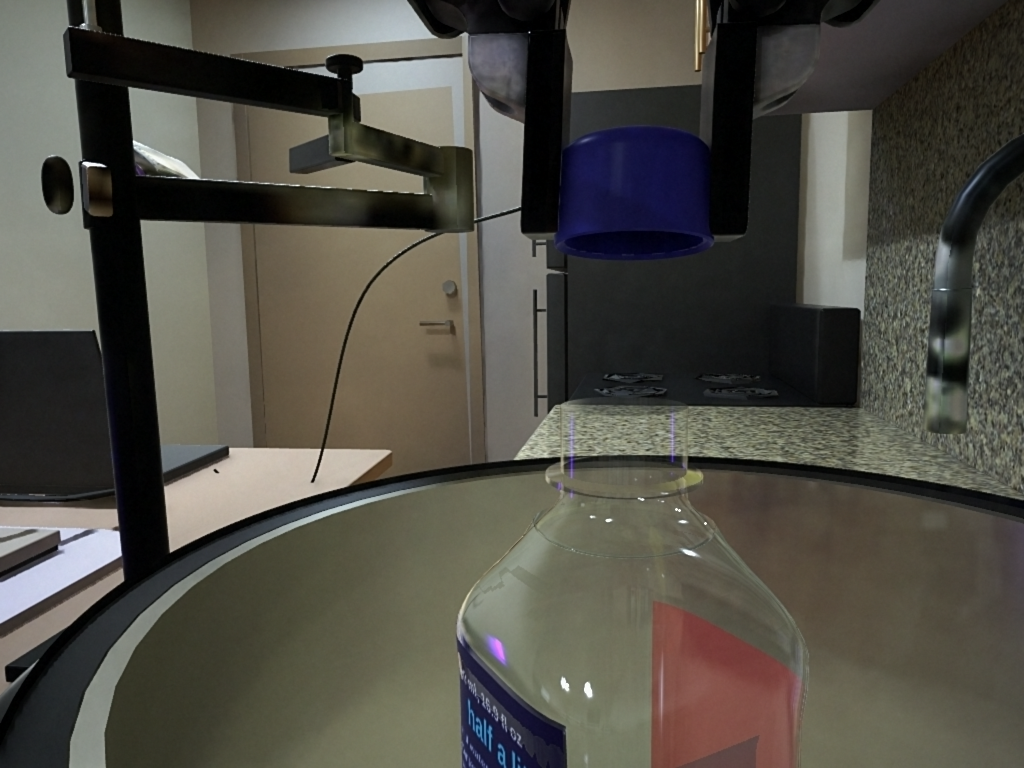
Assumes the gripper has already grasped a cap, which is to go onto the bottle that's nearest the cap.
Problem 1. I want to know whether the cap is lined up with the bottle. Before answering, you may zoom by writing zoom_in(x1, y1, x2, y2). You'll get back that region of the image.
zoom_in(420, 30, 840, 450)
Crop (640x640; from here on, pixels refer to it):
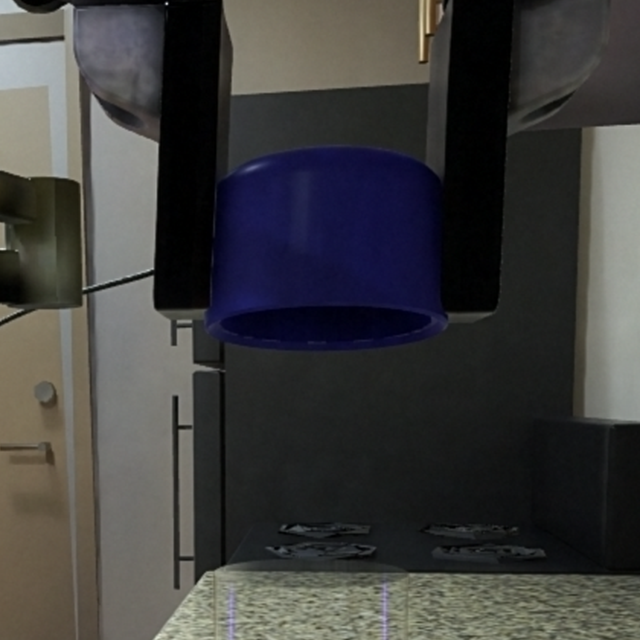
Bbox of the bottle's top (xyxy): [212, 558, 409, 588]
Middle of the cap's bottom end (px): [324, 330]
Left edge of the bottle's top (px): [213, 571]
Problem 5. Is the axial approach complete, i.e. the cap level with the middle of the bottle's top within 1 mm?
No
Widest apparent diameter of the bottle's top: 196 px
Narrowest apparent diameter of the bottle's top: 30 px
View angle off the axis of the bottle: 81 degrees
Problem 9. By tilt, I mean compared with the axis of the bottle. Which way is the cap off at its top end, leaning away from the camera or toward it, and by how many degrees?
Away from the camera, 8°
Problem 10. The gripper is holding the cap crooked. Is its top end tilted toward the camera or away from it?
away
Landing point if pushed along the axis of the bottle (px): [322, 570]
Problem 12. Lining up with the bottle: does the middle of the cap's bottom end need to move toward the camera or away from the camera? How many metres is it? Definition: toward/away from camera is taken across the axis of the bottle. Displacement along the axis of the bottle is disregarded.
Toward, 0.0020 m
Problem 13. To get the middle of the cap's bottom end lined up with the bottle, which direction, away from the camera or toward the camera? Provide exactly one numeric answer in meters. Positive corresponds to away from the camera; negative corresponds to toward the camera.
-0.0020
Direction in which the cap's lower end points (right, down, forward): [-0.02, 1.00, -0.01]
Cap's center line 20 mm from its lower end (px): [326, 177]
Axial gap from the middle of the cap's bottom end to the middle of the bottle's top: 0.0315 m
